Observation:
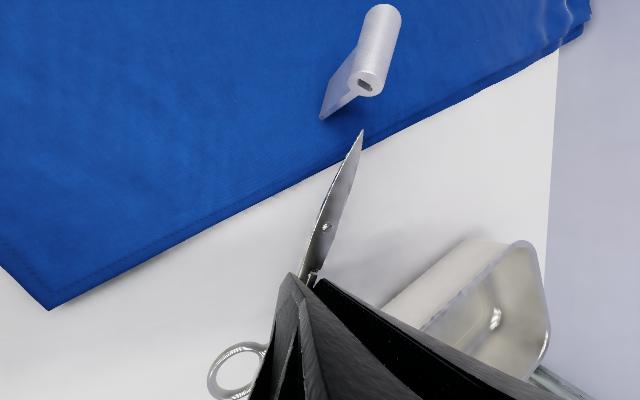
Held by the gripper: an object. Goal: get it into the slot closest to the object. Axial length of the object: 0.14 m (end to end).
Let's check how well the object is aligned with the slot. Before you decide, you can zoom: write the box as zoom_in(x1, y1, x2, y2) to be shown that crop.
zoom_in(320, 50, 520, 250)
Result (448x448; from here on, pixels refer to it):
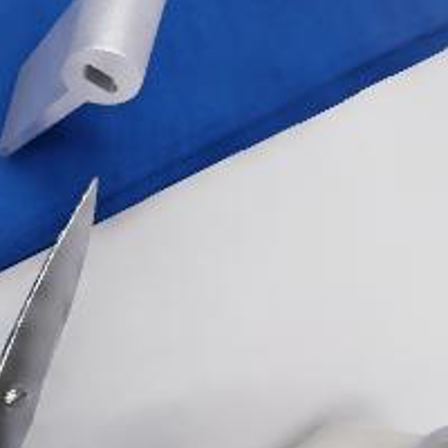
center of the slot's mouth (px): x=100, y=79
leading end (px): x=96, y=178
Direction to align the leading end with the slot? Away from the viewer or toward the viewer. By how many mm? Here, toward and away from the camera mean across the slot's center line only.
away, 6.0 mm
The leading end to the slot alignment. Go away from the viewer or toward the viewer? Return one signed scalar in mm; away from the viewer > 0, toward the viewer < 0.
+6.0
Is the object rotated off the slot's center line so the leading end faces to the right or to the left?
right
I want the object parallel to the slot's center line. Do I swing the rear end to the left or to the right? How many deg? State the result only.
right, 5.4 degrees
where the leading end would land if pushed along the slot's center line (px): x=128, y=64
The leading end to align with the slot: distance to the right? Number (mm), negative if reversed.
-4.8
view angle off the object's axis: 70.3 degrees
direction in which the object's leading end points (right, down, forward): [0.35, -0.93, -0.07]
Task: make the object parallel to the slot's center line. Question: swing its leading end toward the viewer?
no
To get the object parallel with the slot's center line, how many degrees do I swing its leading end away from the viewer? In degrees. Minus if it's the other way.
+3.8
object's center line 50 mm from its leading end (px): x=7, y=408
